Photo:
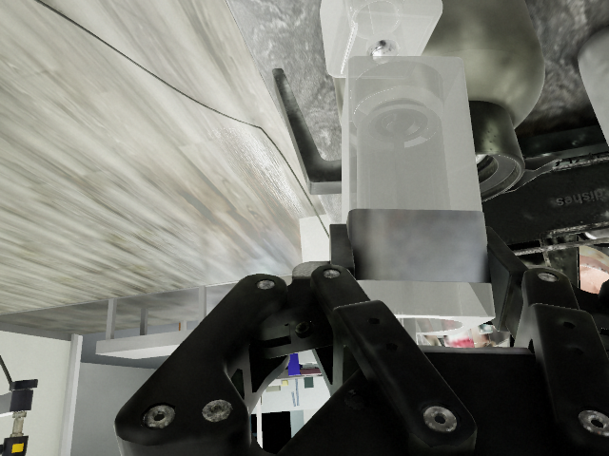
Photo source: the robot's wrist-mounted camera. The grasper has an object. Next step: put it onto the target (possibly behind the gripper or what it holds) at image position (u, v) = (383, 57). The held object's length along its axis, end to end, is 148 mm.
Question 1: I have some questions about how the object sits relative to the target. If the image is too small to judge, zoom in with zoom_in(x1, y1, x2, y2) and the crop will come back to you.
zoom_in(280, 0, 470, 190)
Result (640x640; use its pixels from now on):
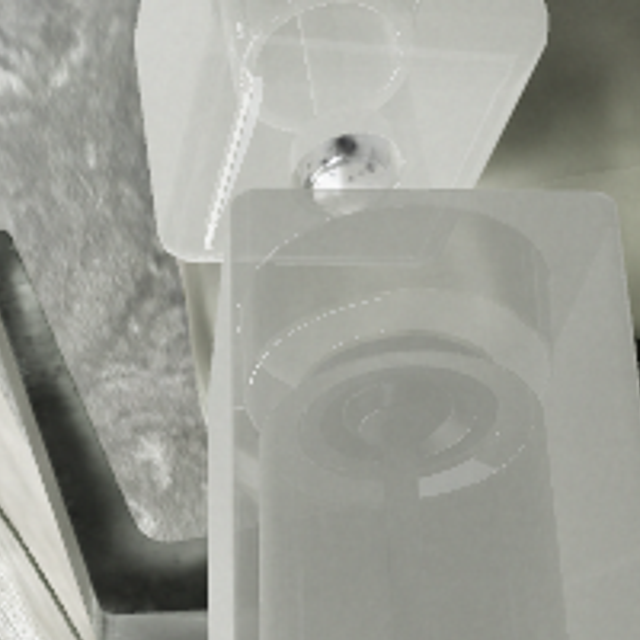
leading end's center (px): (391, 311)
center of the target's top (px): (349, 192)
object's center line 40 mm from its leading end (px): (406, 574)
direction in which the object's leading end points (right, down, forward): [0.03, -0.93, 0.36]
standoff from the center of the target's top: 25.1 mm
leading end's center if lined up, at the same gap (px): (375, 334)
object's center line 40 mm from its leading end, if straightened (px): (441, 571)
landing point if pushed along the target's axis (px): (363, 167)
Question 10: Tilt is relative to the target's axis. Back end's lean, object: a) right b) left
b
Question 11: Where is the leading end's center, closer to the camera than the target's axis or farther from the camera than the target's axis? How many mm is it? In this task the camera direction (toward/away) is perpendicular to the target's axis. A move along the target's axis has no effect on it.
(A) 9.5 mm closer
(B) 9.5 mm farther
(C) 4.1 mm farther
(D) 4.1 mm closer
D
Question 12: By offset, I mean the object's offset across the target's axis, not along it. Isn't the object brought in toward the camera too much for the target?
Yes
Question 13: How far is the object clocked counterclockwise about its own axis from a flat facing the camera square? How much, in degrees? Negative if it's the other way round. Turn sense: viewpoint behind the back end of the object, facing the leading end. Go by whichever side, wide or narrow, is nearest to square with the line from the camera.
-12
